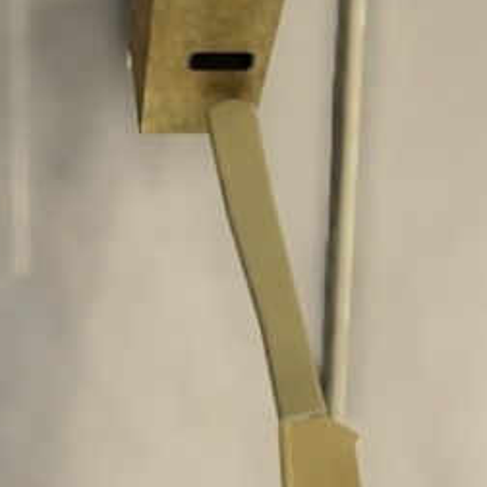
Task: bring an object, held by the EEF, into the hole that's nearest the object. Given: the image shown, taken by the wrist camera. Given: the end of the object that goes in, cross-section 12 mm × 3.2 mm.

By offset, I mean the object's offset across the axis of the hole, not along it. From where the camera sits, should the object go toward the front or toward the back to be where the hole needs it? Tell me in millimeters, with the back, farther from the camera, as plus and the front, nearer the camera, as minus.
-9.9 mm
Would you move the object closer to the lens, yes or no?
Yes
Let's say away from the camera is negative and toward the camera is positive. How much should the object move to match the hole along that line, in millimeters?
+9.9 mm
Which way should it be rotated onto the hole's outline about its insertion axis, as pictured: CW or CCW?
CW
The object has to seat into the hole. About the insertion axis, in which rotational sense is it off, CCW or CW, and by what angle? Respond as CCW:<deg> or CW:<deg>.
CCW:6
